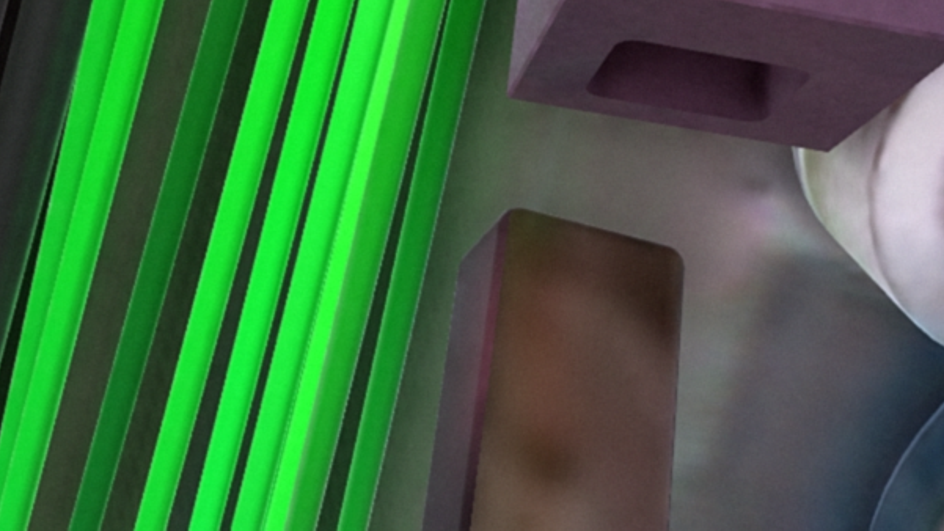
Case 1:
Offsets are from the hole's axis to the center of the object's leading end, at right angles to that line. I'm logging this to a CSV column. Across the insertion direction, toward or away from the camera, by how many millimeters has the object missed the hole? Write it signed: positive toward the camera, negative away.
-1.0
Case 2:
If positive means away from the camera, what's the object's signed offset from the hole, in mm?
+1.0 mm
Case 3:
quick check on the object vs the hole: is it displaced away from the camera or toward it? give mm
away from the camera, 1.0 mm
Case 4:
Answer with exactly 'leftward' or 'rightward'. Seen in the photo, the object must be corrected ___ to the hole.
rightward
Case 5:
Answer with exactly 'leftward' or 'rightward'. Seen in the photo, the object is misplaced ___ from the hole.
leftward
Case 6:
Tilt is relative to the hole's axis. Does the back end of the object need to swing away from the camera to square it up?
Yes
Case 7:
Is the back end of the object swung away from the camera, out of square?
No
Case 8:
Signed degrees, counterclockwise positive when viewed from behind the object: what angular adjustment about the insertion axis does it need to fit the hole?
+8
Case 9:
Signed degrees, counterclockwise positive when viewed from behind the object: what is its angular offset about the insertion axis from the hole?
-8
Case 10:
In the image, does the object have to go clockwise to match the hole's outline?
No.
